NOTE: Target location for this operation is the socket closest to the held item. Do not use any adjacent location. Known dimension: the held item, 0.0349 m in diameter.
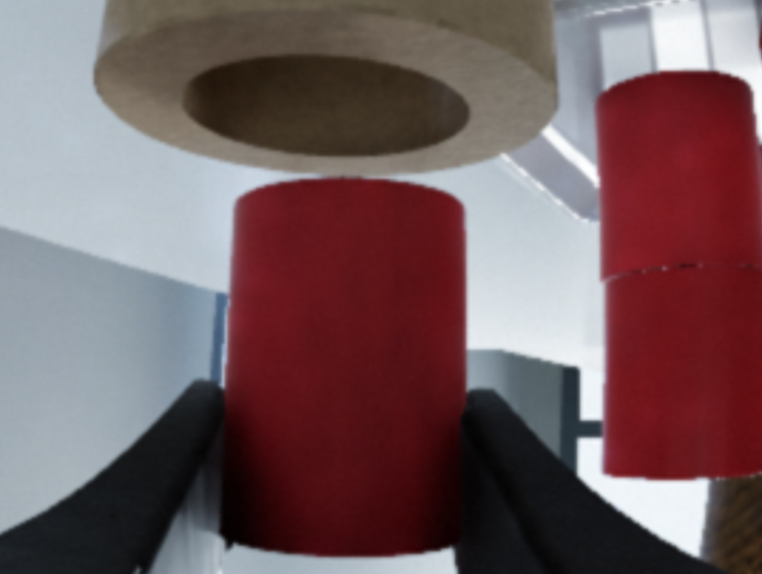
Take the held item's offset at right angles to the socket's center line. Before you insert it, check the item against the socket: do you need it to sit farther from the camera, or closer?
Closer

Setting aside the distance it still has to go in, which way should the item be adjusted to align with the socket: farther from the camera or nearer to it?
Nearer

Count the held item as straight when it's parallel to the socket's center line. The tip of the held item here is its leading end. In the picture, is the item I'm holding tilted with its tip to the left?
Yes

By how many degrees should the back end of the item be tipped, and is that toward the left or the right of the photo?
2°, toward the left.

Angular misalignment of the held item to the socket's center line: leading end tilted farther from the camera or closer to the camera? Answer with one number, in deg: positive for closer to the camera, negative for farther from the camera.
-1

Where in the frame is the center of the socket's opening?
[324, 114]

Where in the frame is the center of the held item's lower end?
[349, 209]

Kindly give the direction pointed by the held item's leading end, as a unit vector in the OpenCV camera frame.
[0.03, -0.94, 0.33]

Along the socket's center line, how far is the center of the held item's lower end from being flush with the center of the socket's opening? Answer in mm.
10.4 mm

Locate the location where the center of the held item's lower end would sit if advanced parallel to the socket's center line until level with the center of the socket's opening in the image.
[352, 143]
